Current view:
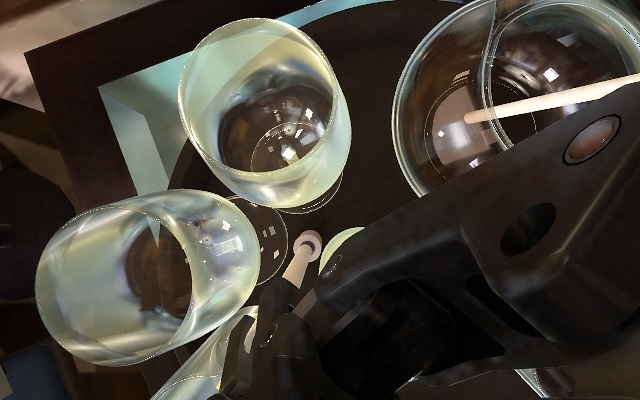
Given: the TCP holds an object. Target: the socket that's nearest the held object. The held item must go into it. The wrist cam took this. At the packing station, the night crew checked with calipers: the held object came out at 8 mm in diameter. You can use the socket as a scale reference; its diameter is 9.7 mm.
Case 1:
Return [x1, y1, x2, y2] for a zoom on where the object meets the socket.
[260, 190, 360, 290]
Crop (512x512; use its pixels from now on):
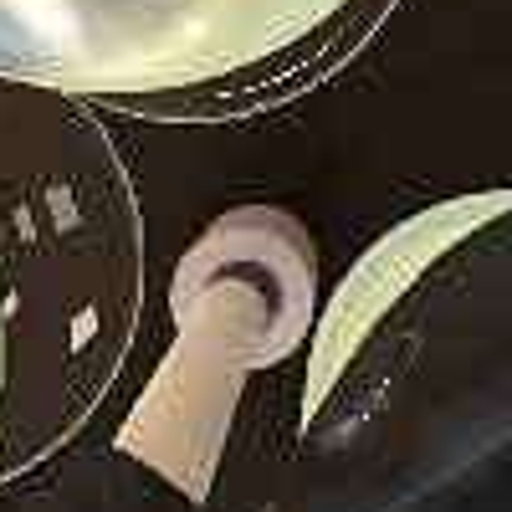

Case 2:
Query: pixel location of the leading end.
(232, 312)

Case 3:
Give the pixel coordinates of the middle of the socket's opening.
(242, 299)

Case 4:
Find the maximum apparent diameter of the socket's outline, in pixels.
82

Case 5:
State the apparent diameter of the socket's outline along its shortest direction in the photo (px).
80

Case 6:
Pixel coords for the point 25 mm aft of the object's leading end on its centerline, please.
(221, 335)

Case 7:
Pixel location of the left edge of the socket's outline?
(201, 299)

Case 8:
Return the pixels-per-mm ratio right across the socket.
8.4

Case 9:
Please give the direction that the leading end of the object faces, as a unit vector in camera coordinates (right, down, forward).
[0.02, -0.01, 1.00]

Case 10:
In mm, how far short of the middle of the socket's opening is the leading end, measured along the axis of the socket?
Unclear from nearly end-on: probably 0 to 25 mm. A look from the side would settle it.

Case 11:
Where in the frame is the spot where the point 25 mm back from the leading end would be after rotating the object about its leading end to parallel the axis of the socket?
(223, 332)

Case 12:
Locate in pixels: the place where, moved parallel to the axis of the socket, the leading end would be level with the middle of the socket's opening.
(233, 309)

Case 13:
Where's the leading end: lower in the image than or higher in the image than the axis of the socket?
lower

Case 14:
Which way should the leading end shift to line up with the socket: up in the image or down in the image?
up

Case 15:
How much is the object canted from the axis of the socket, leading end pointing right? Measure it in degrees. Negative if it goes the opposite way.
1

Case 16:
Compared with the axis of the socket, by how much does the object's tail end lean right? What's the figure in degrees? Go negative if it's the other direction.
-1

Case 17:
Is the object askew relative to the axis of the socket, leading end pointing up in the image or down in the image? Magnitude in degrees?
1° up

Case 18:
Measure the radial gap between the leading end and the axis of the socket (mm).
1.6
